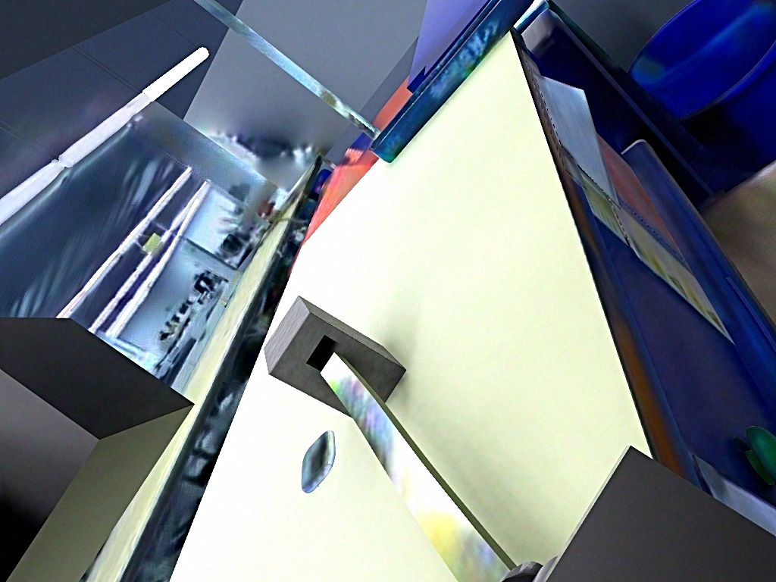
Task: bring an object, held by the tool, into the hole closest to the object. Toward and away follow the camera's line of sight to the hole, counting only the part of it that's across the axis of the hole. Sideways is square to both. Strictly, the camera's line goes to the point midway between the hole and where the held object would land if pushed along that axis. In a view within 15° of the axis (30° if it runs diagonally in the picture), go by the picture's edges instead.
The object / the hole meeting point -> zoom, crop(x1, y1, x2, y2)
crop(280, 310, 380, 410)
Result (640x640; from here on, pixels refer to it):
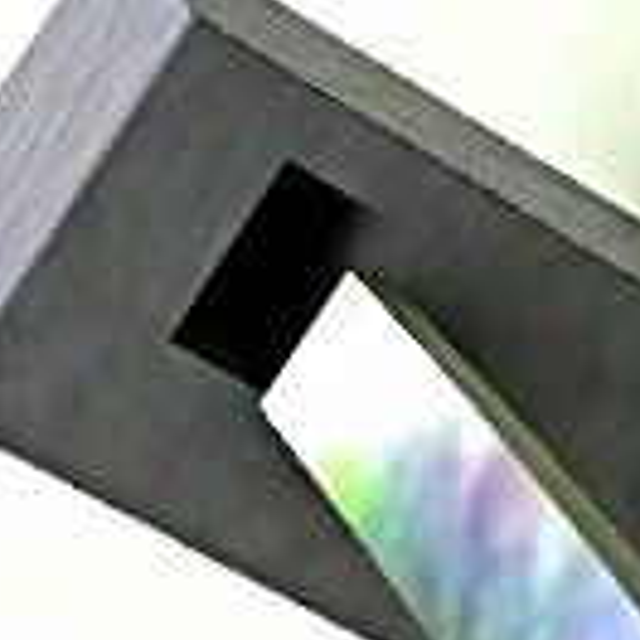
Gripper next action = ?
Swing the object's back end 5° left and 6° closer to the camera, pivoting on its leading end. Move the object 6.1 mm closer to the camera. Then guide it straight in.
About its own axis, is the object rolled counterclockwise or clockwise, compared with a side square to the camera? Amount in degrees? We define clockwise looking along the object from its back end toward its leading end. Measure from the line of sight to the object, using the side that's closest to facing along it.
counterclockwise, 18°
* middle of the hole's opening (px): [285, 283]
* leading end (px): [337, 355]
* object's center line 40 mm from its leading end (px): [488, 537]
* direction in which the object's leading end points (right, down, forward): [-0.41, -0.24, 0.88]
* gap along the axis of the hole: 7.3 mm
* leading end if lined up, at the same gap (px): [299, 306]
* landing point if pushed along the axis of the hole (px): [322, 330]
